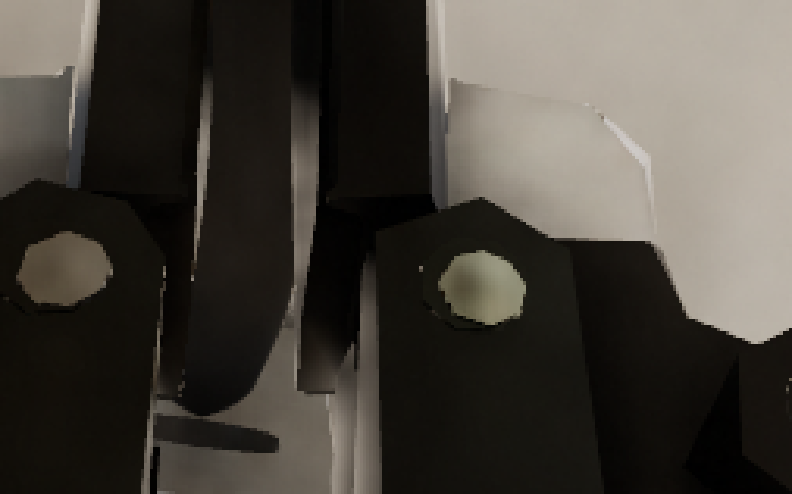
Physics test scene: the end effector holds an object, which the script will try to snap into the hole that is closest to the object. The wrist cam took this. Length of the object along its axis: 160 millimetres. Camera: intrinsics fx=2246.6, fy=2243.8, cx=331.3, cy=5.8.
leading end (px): [203, 404]
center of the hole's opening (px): [198, 432]
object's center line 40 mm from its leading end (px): [234, 99]
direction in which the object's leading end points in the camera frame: [-0.10, 0.70, 0.70]
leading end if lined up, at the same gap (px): [201, 416]
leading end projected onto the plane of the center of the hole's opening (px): [199, 420]

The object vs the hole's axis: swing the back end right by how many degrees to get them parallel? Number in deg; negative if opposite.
4

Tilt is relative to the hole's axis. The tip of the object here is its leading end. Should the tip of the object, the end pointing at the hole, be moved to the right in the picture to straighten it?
No

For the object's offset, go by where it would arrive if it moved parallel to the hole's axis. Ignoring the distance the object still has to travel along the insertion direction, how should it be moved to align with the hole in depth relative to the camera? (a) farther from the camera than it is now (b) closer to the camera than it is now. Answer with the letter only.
b

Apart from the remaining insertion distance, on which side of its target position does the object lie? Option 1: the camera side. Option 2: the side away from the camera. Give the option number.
2

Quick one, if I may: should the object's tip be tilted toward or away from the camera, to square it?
Toward

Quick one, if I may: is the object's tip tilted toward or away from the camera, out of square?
Away
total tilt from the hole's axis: 24°
